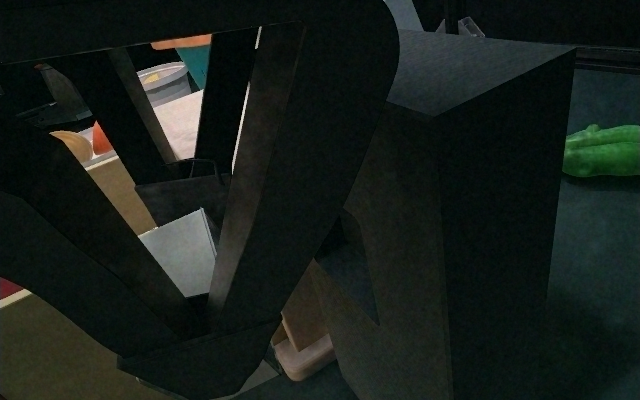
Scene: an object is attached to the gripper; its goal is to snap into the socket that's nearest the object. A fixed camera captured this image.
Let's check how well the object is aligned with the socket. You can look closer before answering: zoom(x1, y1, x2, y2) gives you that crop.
zoom(100, 40, 460, 400)
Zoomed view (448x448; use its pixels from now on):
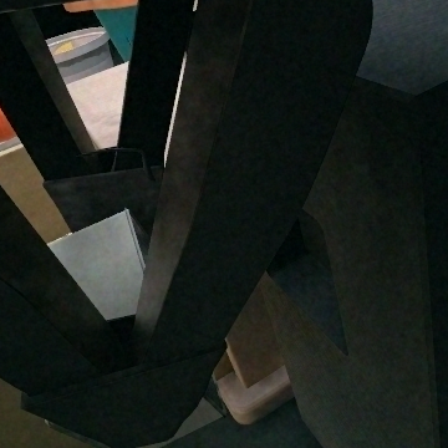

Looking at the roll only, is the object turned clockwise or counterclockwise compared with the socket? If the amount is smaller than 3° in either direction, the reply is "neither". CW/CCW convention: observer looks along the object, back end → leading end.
Clockwise

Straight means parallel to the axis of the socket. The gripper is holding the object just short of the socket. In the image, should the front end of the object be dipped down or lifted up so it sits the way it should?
up

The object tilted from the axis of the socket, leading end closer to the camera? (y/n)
Yes

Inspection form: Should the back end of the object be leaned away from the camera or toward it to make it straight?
The back end should be leaned 12.4° toward the camera.

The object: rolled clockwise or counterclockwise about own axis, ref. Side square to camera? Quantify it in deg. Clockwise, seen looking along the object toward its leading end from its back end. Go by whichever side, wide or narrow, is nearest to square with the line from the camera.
Counterclockwise, 29.7°
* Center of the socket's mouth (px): (288, 253)
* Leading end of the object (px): (179, 314)
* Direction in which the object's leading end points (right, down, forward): [0.91, -0.41, 0.10]
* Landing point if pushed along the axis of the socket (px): (287, 253)
